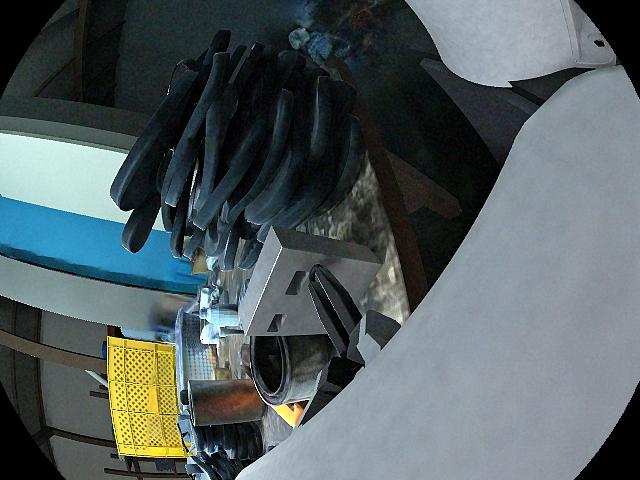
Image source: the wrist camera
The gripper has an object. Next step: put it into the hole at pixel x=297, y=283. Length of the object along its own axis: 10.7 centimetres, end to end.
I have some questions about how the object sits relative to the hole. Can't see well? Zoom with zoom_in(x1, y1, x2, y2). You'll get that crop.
zoom_in(240, 200, 410, 370)
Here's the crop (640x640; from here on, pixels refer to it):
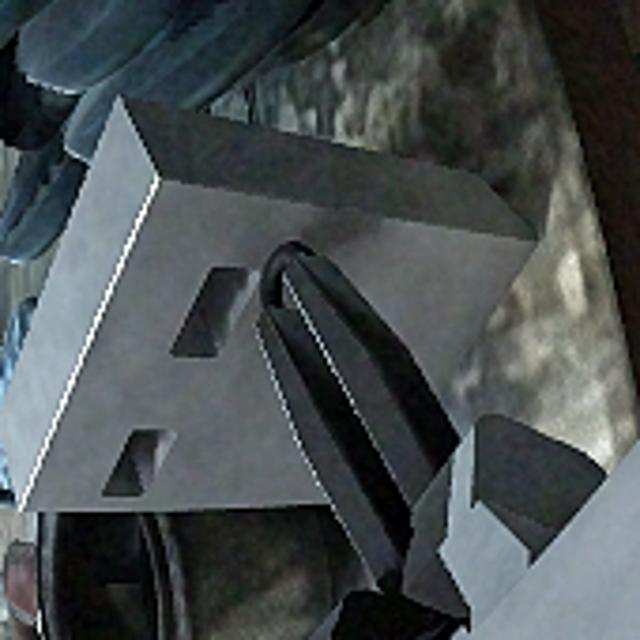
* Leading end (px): (272, 257)
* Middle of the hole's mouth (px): (214, 314)
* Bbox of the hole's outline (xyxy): [167, 264, 263, 359]
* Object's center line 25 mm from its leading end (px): (328, 356)
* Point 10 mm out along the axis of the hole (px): (234, 353)
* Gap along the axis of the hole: 1.5 mm
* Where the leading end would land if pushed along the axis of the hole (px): (269, 252)
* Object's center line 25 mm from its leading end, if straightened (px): (335, 358)
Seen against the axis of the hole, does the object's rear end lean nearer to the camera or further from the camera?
Nearer
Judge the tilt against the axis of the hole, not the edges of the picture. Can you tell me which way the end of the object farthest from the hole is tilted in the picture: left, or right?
Left
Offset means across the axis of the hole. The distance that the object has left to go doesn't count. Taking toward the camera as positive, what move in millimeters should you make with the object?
-7.1 mm
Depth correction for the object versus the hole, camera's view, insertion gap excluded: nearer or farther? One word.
farther
